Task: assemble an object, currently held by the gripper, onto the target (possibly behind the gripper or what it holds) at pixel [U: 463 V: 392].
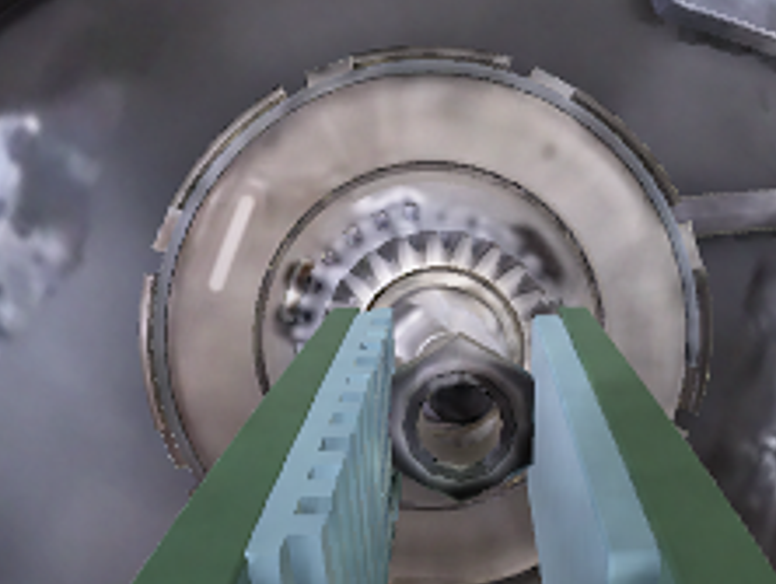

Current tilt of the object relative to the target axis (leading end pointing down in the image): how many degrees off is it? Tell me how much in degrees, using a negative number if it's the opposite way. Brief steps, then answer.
Leading end at (460, 410)
10 mm back along its center line: (459, 429)
If it were straight, that would be at (470, 429)
The difference has a component of 0.0 px up in the image
At about 9.0 px/mm, that's 0.0 / 9.0 = 0.0 mm
Its tail end leans asin(0.0 / 10) = 0° that way
=> 0
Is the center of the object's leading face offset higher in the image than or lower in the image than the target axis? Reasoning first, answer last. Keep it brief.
Leading end at (460, 410), target at (463, 392)
Gap along the axis ≈ 1.4 mm
Pushed straight on, it lands at (459, 408)
Its miss has a component of 15.8 px down in the image
Scale that way ≈ 7.9 px/mm
Offset = 15.8 / 7.9 = 2.0 mm
=> Lower
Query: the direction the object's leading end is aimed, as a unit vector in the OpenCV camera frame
[0.01, -0.21, 0.98]
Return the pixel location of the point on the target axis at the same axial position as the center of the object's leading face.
(464, 394)
